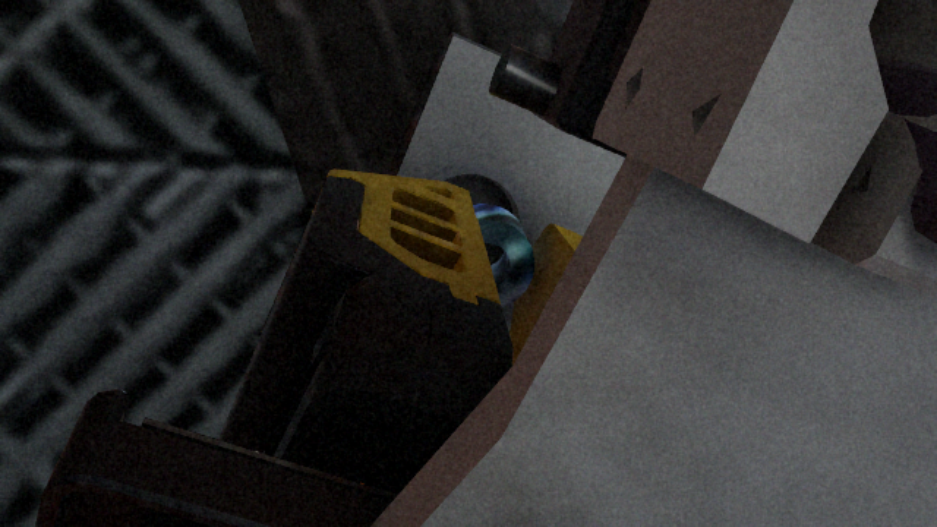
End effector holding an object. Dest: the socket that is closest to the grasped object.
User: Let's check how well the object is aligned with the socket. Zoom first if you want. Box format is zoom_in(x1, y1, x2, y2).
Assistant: zoom_in(340, 100, 560, 320)
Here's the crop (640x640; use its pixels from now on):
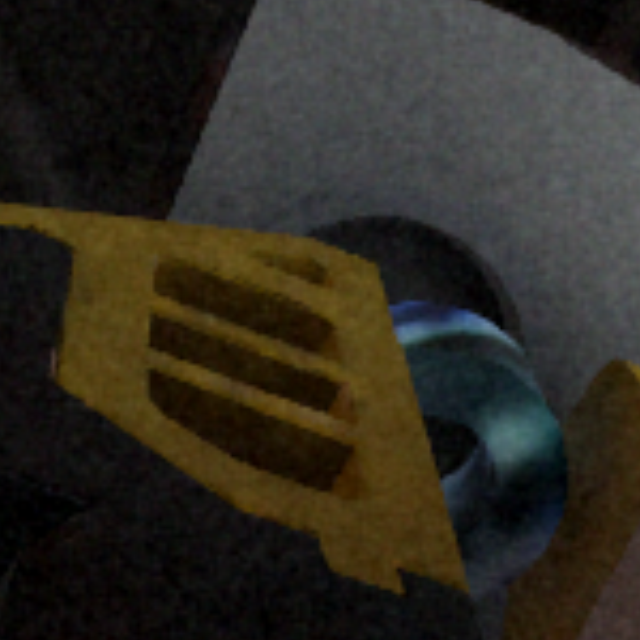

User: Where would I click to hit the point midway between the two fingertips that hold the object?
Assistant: (450, 377)

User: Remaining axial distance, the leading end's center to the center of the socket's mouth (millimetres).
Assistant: Hard to tell when looking along the axis: probably 3 to 24 mm. A side view would help.

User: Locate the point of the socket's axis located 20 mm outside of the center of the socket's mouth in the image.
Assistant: (418, 395)

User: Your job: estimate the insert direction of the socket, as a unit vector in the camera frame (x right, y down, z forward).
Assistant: [-0.14, -0.13, 0.98]

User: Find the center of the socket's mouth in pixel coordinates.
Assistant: (377, 367)

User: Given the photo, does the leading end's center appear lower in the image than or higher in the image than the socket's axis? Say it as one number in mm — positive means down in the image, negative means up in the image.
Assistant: 2.2

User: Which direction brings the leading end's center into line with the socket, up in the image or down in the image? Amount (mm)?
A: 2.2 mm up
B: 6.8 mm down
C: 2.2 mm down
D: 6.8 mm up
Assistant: A

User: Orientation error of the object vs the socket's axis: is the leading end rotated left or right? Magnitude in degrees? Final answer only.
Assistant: Right, 5°

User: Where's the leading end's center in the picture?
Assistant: (416, 423)

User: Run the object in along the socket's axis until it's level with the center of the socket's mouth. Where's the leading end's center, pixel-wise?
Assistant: (379, 395)

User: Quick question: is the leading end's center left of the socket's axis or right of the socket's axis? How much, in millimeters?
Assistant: Right, 0.2 mm

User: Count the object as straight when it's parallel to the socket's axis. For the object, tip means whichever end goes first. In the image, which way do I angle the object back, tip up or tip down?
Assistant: Tip down

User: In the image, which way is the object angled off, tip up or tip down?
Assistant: Tip up

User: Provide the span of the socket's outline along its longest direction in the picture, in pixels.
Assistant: 305 px

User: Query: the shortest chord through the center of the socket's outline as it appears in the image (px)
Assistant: 297 px
